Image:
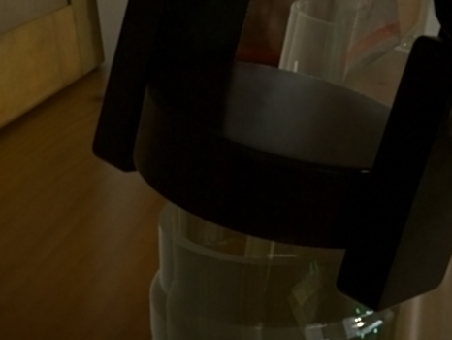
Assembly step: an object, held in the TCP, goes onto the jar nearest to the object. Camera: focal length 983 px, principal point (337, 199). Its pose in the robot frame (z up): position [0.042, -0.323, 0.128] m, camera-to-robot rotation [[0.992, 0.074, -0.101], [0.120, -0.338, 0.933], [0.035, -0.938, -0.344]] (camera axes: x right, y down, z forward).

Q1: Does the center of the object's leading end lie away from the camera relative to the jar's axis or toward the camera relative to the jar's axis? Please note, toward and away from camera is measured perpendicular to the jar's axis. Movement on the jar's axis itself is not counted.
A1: toward
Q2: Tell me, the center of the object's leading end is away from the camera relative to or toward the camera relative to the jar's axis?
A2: toward
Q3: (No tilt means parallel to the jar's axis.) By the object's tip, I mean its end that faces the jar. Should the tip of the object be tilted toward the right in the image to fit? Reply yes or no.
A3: yes
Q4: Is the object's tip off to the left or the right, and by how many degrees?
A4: The left, 12°
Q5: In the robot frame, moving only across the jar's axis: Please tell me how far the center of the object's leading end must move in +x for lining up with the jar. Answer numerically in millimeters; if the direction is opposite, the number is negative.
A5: +0.5
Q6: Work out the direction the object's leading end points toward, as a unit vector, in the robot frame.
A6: [-0.22, 0.01, -0.98]
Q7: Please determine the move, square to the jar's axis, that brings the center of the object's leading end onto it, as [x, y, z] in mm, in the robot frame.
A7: [0.5, 2.3, 0.0]
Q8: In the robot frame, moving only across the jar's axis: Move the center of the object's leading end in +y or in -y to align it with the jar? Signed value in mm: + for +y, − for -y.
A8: +2.3
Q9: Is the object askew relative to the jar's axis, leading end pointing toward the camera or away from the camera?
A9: away
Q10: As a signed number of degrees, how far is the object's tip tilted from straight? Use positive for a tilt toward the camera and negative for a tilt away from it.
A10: -3°
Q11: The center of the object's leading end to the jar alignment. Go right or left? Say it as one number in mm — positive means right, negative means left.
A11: +0.9
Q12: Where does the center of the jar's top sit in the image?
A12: (280, 216)
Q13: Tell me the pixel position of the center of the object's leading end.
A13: (275, 181)
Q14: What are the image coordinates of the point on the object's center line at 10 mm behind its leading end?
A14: (290, 122)
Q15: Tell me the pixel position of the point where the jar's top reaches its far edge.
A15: (281, 176)
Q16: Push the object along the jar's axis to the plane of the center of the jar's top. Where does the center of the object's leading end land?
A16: (275, 221)
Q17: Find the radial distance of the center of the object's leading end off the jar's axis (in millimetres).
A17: 2.4 mm
